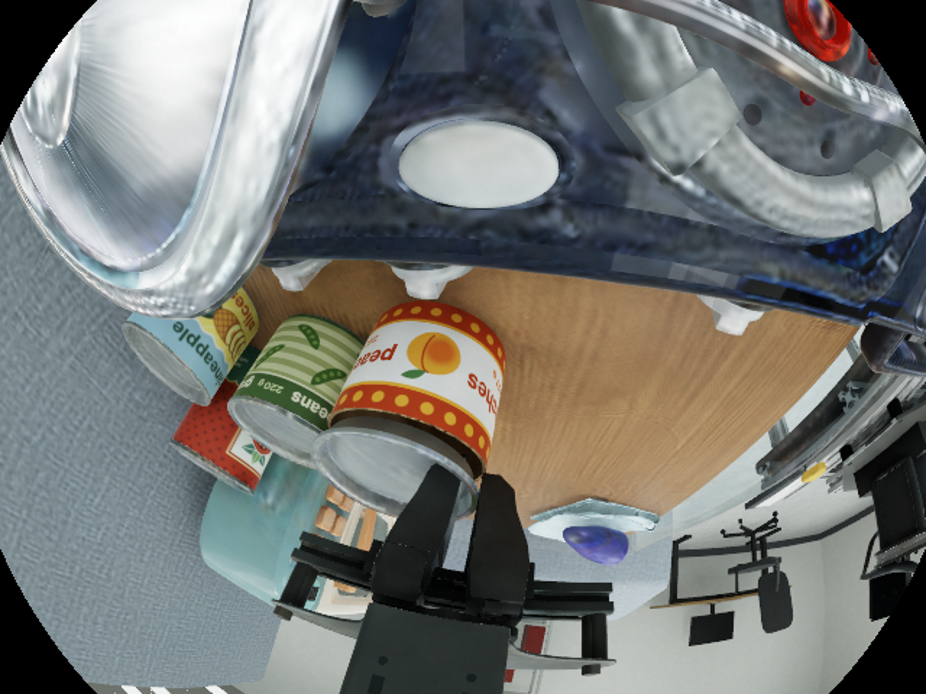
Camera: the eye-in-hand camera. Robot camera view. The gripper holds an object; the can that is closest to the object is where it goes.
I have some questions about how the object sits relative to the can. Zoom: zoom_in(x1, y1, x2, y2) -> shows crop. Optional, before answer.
zoom_in(260, 320, 560, 620)
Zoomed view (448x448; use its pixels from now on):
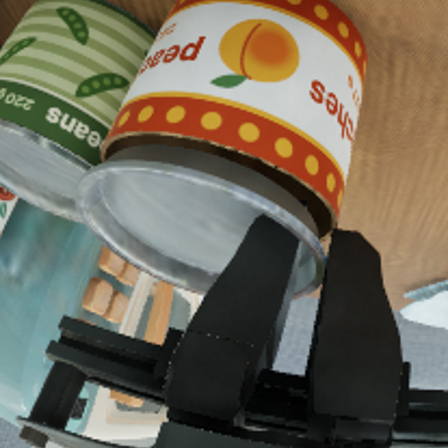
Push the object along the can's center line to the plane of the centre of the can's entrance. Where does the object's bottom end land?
(212, 199)
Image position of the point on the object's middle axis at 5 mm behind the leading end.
(199, 234)
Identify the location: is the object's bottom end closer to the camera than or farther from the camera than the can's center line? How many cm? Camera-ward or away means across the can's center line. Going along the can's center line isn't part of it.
Farther, 0.08 cm
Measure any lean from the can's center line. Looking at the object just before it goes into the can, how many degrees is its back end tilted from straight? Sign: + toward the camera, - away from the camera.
+9.1°
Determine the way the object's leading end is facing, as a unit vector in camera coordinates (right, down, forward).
[0.18, -0.62, 0.76]
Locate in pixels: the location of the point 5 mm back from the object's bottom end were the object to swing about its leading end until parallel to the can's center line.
(199, 236)
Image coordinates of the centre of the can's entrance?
(215, 199)
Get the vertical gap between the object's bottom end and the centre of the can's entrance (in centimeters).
0.59 cm
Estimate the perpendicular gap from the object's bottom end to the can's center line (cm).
0.11 cm
